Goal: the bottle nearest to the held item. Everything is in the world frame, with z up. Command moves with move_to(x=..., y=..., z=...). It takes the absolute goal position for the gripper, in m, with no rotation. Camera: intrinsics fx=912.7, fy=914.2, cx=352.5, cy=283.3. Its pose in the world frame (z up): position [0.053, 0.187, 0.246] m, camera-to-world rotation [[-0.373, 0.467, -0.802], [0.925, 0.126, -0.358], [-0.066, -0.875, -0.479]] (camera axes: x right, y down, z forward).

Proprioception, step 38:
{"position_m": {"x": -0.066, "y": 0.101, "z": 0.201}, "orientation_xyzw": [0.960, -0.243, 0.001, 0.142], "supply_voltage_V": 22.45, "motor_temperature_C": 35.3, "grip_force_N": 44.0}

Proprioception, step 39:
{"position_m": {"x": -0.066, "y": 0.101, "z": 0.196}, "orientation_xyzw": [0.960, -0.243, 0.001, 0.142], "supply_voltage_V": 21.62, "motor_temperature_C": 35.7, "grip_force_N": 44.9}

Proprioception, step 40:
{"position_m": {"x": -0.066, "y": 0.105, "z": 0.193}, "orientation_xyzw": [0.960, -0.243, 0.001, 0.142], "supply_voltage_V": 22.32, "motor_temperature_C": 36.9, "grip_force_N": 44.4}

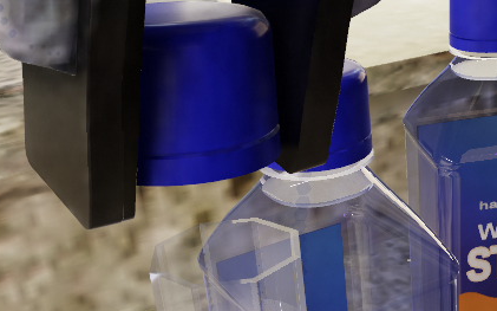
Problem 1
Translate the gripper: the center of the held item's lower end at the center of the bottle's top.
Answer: move_to(x=-0.064, y=0.112, z=0.177)
